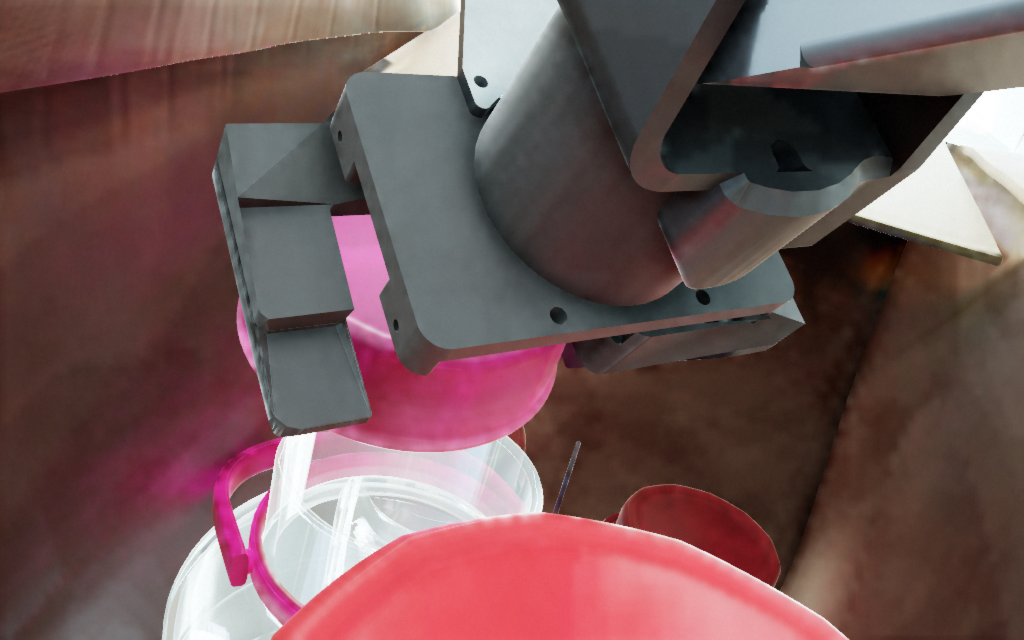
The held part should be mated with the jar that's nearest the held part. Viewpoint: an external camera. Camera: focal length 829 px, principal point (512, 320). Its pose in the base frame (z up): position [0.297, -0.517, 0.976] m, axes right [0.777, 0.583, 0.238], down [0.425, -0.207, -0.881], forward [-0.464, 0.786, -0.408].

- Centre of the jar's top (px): (414, 467)
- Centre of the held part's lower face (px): (403, 329)
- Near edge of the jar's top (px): (397, 558)
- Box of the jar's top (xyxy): [275, 394, 544, 562]
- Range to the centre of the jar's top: 31.2 cm
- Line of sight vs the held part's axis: 49°
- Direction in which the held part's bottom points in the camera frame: [-0.28, 0.74, 0.61]
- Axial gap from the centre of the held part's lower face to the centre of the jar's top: 52.1 mm
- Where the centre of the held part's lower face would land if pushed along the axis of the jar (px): (377, 452)

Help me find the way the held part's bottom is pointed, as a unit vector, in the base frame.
[-0.19, 0.17, -0.97]

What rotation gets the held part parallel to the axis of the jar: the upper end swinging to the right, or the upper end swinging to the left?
Left

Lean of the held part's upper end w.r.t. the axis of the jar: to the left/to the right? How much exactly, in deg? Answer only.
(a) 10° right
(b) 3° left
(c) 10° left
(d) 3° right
d

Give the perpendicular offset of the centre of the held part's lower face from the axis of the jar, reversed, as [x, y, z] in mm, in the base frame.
[14.0, 5.1, 0.0]

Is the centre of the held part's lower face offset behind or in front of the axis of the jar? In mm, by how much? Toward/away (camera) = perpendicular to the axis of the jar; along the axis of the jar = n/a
Behind, 4.3 mm

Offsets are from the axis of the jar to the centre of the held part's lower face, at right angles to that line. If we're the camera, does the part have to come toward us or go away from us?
toward us

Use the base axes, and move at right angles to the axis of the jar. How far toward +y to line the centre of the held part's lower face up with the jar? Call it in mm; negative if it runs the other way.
5.1

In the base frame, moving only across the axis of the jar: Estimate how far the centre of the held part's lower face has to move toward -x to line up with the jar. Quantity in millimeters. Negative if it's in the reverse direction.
-14.0

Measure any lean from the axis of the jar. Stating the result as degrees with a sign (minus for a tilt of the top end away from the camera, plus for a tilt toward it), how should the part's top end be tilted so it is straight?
-14°

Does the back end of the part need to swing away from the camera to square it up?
Yes
